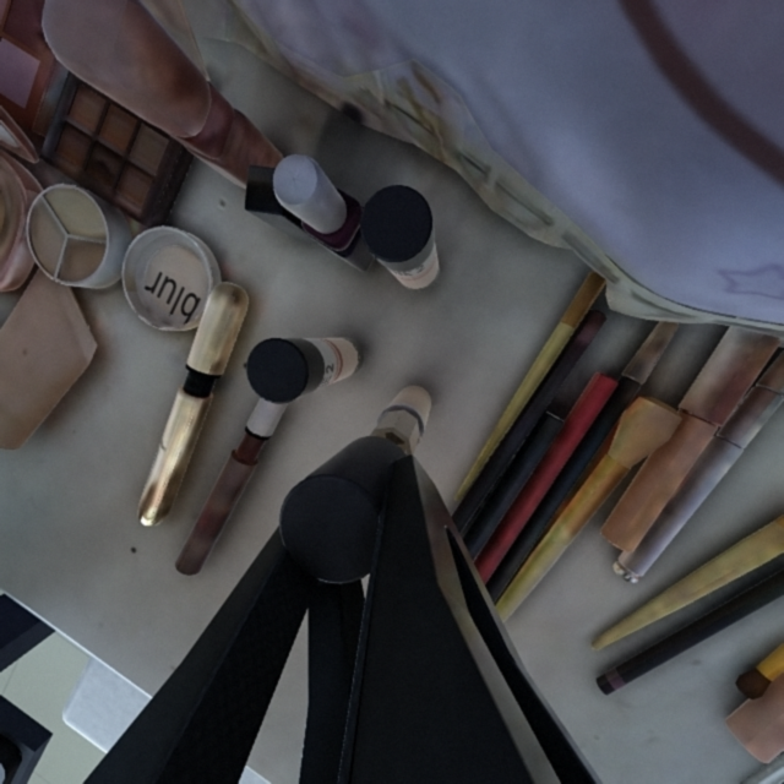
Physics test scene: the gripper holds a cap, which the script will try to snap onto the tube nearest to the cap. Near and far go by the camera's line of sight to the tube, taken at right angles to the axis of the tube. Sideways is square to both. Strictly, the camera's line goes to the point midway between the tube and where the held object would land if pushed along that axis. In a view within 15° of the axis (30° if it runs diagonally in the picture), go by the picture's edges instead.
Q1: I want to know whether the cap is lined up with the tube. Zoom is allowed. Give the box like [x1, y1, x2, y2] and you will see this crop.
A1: [290, 390, 470, 570]
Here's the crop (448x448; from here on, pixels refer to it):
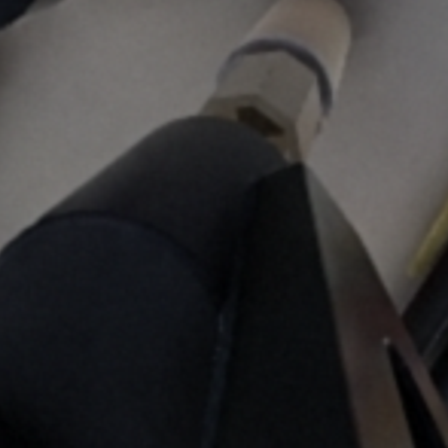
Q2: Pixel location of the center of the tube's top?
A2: (240, 153)
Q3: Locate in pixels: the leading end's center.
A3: (210, 209)
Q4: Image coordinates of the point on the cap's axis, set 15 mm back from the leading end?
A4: (163, 270)
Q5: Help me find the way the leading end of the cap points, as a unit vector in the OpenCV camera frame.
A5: [0.20, -0.11, 0.97]
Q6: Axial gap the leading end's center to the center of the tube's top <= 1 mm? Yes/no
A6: no
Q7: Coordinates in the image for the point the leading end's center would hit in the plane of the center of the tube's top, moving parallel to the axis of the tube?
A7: (240, 154)
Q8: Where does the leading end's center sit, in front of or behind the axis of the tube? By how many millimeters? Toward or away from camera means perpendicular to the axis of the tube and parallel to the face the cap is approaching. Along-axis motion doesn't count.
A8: 0.1 mm behind
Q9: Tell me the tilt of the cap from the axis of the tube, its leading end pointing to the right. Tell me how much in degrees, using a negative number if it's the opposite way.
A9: 3.6
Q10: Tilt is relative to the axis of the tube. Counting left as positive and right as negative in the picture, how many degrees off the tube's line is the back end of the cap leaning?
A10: 3.6°
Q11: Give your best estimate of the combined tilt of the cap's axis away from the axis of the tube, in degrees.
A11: 3.7
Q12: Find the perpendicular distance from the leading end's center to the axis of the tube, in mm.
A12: 0.1
